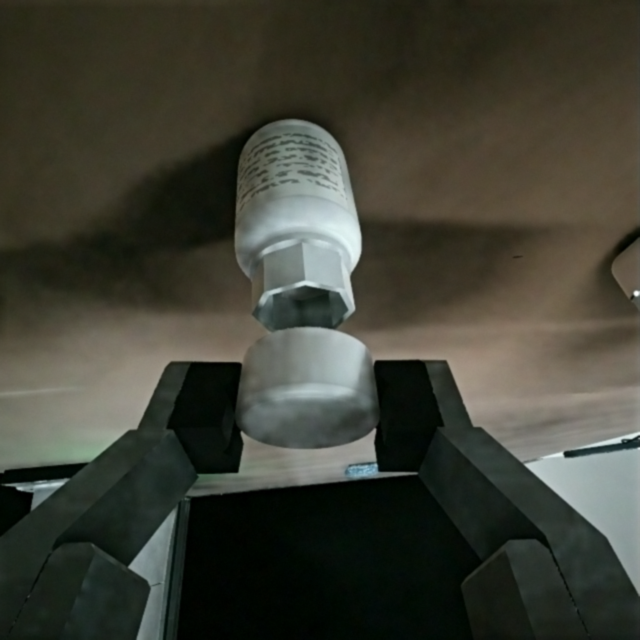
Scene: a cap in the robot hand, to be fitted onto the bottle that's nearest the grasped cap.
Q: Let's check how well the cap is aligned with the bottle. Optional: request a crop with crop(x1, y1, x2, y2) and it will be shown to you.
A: crop(200, 200, 460, 460)
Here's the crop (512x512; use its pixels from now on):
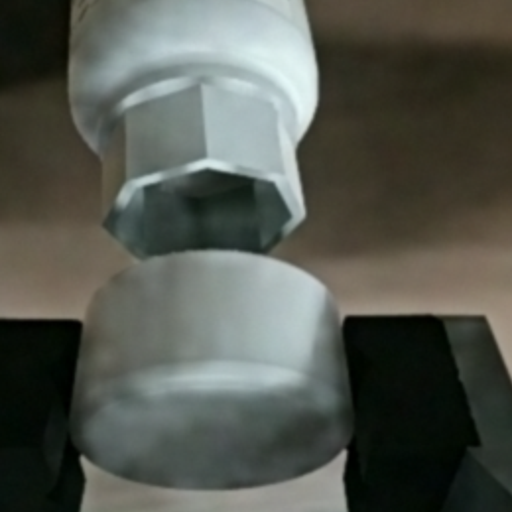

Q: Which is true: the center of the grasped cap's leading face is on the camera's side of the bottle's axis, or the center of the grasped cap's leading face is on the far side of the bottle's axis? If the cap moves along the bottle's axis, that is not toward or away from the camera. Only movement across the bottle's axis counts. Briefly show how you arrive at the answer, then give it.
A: Leading end at (212, 326), bottle at (205, 221)
Gap along the axis ≈ 11.7 mm
Pushed straight on, it lands at (206, 240)
Its miss has a component of 19.8 px away from the camera
Scale that way ≈ 4.19 px/mm
Offset = 19.8 / 4.19 = 4.7 mm
Answer: far side

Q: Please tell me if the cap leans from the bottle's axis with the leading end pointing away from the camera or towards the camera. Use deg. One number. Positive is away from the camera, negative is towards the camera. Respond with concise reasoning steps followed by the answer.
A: If it were straight, the cap would be seen about 67° from end-on
It's seen about 58° from end-on
Its back end leans 67 - 58 = 9° towards the camera, so its leading end points away from the camera
Answer: +9

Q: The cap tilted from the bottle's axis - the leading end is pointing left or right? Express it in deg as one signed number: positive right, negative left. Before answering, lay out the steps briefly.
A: Leading end at (212, 326)
10 mm back along its center line: (212, 406)
If it were straight, that would be at (219, 411)
The difference has a component of 6.3 px left
At about 9.25 px/mm, that's 6.3 / 9.25 = 0.7 mm
Its back end leans asin(0.7 / 10) = 4° that way, so its leading end points right
Answer: +4

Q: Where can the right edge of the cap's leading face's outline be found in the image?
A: (339, 323)

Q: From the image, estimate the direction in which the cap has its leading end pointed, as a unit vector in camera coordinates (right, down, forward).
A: [-0.02, -0.77, 0.64]
